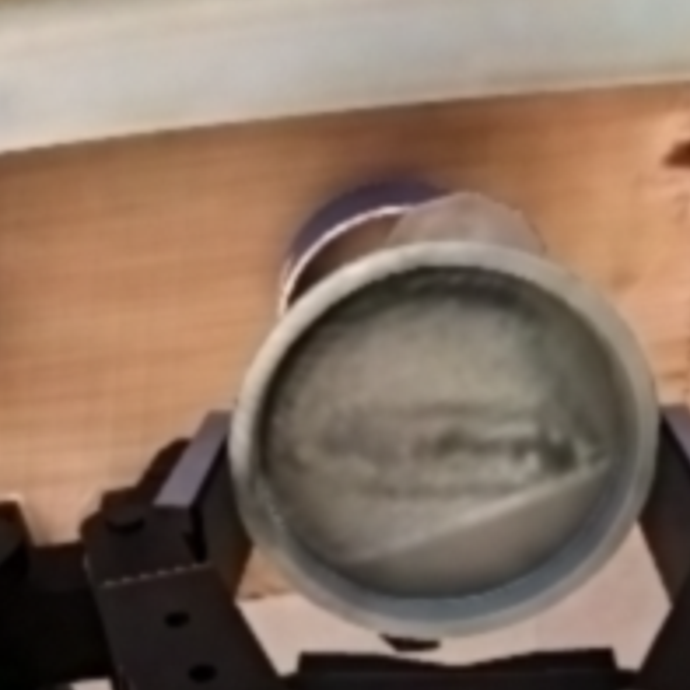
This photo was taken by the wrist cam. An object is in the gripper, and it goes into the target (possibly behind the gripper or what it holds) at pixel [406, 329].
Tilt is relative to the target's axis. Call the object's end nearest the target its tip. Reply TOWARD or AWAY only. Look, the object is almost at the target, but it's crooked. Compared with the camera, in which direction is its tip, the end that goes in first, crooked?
AWAY
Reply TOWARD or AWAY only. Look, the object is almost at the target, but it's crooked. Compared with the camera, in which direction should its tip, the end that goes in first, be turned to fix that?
TOWARD
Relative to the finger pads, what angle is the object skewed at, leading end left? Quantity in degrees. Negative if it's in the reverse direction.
6
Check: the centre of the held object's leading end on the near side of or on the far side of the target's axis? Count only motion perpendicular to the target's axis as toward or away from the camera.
Near side
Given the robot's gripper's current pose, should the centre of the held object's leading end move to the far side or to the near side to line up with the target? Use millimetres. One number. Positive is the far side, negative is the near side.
17.1
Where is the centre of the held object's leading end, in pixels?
(443, 438)
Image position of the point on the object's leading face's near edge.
(393, 268)
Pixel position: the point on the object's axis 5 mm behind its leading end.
(447, 450)
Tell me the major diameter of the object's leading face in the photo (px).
356 px
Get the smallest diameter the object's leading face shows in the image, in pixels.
326 px
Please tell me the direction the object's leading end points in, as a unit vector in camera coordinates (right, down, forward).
[-0.08, -0.22, 0.97]
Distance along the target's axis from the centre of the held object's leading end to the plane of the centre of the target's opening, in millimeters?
79.9 mm
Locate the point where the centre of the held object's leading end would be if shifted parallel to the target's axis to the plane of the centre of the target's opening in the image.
(391, 264)
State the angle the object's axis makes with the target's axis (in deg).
8°
